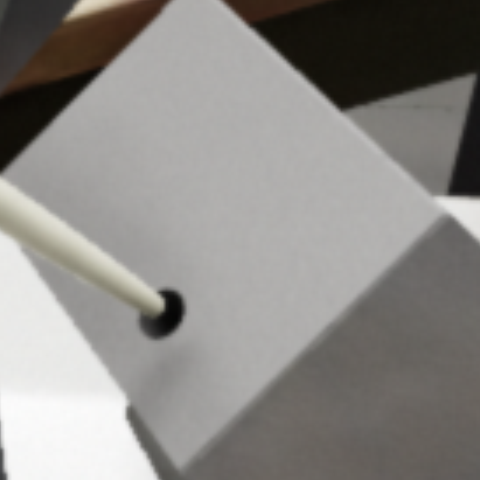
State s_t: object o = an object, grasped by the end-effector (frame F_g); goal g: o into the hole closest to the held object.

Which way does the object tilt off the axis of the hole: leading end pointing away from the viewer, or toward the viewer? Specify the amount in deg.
Away, 6°

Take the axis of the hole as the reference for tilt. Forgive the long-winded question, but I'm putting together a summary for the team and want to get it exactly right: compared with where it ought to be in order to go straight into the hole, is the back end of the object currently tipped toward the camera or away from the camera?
Toward

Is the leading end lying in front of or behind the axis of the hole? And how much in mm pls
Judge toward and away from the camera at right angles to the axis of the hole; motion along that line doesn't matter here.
In front, 3.9 mm

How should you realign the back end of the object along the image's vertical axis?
Tilt it up

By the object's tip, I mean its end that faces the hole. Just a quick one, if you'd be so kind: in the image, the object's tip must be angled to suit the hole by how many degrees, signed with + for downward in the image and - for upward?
+3°
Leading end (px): (156, 307)
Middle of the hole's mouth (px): (161, 314)
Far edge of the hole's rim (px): (145, 301)
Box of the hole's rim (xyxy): [138, 288, 185, 339]
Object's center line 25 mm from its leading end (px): (29, 222)
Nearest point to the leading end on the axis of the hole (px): (136, 293)
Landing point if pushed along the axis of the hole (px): (181, 328)
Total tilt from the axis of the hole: 7°
